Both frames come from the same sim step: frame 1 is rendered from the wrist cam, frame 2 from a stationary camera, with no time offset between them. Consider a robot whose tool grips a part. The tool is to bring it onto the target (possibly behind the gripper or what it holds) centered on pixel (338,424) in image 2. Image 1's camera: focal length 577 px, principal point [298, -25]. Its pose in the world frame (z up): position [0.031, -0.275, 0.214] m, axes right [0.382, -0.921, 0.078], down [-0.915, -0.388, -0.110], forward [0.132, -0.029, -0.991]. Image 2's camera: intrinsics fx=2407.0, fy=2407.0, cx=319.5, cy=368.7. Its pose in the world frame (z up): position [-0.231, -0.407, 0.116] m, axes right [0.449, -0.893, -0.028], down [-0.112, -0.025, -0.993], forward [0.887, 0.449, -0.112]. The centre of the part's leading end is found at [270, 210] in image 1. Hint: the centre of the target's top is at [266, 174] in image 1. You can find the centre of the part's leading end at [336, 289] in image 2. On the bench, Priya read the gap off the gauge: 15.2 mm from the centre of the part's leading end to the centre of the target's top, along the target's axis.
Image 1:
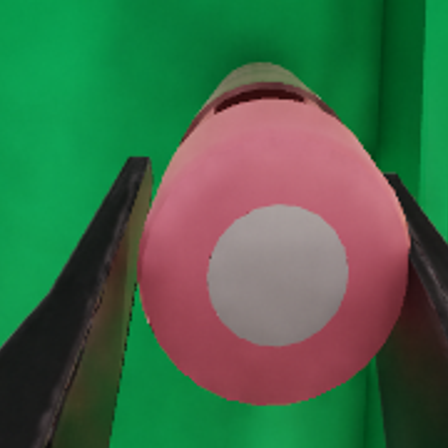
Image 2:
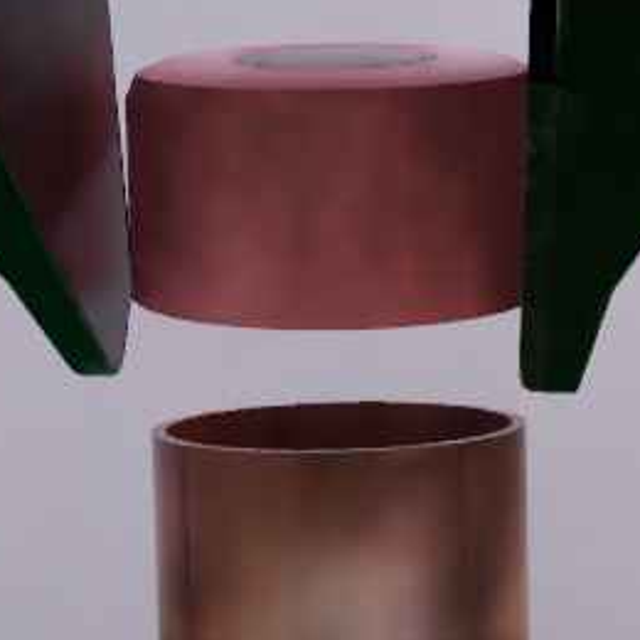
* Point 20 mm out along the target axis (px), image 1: [269, 199]
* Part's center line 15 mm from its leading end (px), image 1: [275, 245]
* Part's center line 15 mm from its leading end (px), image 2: [334, 151]
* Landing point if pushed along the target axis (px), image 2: [340, 428]
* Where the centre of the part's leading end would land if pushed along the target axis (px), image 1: [268, 190]
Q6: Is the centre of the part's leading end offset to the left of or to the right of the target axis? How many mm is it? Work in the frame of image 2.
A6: 0.2 mm right
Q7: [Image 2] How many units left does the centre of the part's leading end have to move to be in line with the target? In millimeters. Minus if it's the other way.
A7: 0.2
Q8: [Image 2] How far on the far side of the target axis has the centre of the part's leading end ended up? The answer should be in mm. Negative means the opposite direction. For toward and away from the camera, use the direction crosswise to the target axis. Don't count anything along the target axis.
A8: -3.5
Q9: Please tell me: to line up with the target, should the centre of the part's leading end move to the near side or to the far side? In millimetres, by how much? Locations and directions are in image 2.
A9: 3.5 mm to the far side
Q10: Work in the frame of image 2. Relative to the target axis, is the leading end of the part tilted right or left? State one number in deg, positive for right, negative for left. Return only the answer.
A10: -0.7
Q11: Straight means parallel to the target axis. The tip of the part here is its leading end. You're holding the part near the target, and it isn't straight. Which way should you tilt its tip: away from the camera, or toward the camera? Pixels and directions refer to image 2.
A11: toward
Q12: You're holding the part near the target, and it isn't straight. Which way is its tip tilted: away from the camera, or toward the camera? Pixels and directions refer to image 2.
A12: away
